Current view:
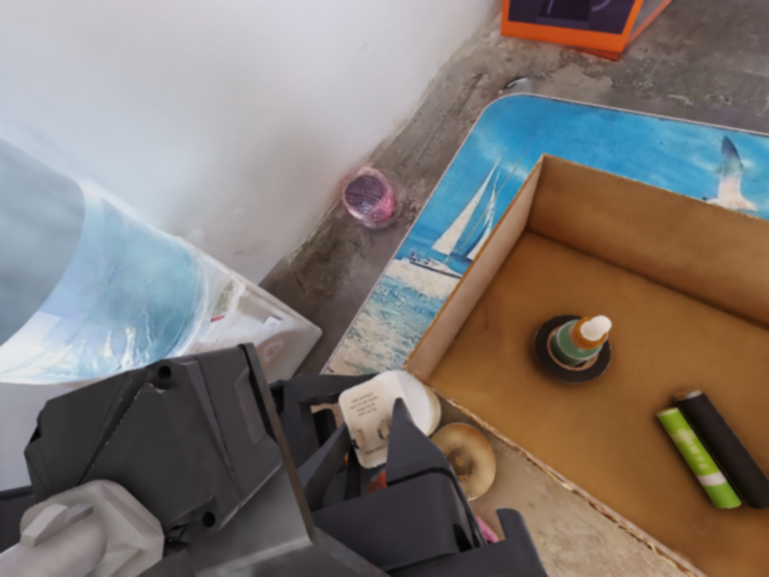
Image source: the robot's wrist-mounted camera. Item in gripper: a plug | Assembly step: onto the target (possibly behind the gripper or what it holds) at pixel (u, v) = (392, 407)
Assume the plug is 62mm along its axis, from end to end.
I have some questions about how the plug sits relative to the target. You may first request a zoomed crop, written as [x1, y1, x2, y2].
[310, 350, 460, 500]
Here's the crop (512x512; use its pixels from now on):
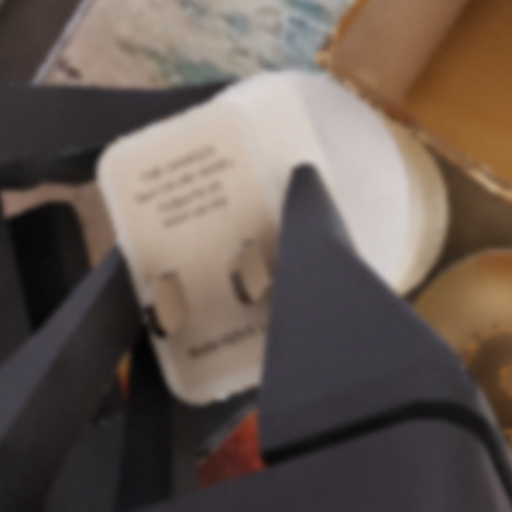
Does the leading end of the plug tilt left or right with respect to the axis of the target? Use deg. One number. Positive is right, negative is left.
-2
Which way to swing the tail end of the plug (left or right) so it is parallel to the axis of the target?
Left
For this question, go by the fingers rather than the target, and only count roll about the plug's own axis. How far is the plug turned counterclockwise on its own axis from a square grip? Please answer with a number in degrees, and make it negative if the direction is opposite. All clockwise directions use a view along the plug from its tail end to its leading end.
+2
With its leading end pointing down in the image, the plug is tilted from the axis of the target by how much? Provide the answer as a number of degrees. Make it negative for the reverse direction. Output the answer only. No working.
-10
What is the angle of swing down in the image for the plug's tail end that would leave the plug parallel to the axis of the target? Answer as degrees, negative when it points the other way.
-10
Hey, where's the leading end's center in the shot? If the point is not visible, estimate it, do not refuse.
[268, 196]
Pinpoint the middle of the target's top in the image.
[283, 198]
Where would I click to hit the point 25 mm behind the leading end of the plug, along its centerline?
[241, 221]
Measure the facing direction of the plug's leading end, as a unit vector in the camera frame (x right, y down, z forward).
[0.20, 0.19, 0.96]
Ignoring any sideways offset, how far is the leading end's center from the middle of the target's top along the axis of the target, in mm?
Can't tell exactly from nearly end-on: about 7 to 32 mm. A side view would settle it.
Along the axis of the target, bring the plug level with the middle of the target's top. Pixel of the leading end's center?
[284, 199]
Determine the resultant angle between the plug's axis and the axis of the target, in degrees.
11
